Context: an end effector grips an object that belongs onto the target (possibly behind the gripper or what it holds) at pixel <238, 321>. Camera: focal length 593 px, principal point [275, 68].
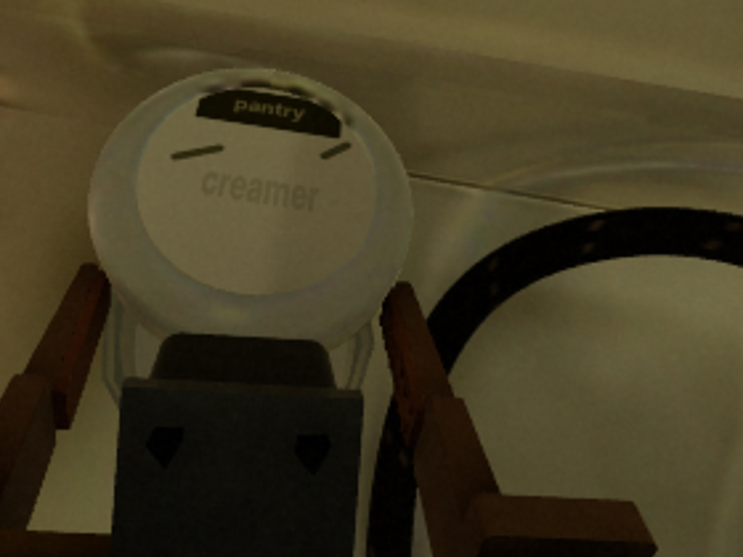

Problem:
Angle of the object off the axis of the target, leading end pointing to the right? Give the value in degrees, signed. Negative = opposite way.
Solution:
-1
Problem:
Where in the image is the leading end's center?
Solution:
[253, 210]
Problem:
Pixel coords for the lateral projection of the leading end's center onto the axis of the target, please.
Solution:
[238, 310]
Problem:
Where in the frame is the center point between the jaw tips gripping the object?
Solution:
[246, 294]
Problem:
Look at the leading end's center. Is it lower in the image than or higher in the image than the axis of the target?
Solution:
Higher
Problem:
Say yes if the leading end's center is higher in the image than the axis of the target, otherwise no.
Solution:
Yes
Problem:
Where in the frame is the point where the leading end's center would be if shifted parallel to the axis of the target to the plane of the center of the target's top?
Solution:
[251, 228]
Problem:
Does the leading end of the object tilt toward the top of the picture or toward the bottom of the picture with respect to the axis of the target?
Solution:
Down
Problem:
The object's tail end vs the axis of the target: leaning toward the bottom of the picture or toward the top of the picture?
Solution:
Up
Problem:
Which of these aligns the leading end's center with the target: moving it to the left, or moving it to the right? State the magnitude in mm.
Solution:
3 mm left
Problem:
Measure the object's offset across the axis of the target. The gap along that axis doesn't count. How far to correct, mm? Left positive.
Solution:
3 mm
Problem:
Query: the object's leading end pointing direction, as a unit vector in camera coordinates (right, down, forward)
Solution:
[-0.07, 0.67, 0.74]
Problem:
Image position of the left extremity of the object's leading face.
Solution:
[100, 206]
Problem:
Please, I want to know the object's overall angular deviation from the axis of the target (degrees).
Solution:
11
